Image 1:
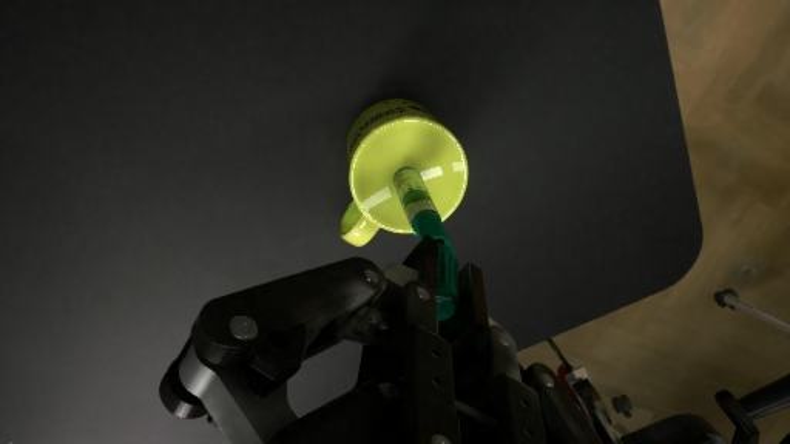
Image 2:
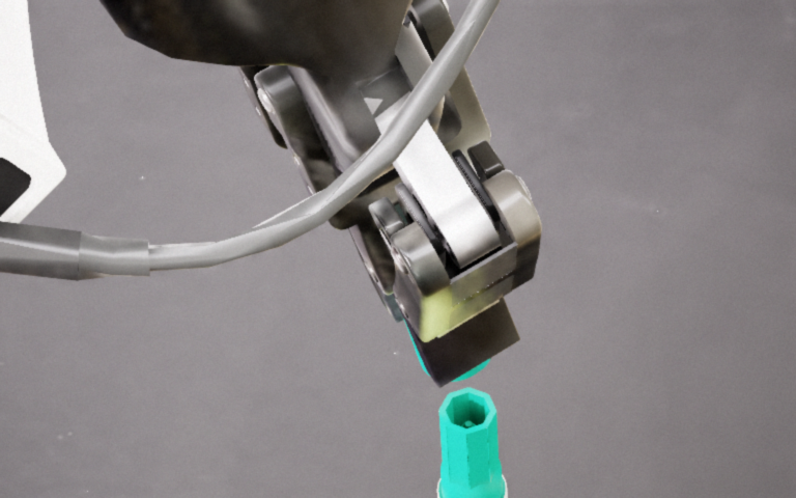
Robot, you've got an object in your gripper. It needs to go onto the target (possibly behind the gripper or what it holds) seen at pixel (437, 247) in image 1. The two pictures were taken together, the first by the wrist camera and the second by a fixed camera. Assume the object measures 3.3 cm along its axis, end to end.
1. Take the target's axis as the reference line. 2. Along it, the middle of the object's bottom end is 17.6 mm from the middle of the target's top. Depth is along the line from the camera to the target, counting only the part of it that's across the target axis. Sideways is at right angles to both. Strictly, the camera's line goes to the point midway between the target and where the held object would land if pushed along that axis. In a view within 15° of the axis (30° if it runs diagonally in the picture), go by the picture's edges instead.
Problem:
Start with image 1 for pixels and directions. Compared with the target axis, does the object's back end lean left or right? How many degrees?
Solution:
Left, 11.9°
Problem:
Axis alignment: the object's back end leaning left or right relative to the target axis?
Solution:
Left
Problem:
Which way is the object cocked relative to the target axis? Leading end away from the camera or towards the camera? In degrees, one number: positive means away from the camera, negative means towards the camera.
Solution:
-1.7
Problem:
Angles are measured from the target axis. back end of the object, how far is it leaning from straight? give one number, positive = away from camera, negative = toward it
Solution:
+1.7°
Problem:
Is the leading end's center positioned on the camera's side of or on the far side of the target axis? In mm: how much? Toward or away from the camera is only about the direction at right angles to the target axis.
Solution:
Camera's side, 3.3 mm
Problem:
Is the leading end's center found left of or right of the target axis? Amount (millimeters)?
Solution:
Left, 2.2 mm
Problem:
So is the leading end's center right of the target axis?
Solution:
No
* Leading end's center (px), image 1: (437, 260)
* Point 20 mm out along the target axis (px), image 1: (446, 267)
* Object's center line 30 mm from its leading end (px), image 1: (437, 303)
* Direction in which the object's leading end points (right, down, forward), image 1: [0.08, -0.46, 0.89]
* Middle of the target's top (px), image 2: (467, 410)
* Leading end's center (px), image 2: (457, 351)
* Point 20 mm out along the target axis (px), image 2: (464, 357)
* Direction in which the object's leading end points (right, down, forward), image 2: [0.26, 0.61, 0.75]
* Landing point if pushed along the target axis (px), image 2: (459, 397)
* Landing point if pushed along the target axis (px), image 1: (430, 243)
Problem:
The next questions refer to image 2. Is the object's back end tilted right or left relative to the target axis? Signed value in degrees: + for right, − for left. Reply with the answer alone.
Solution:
-12.0
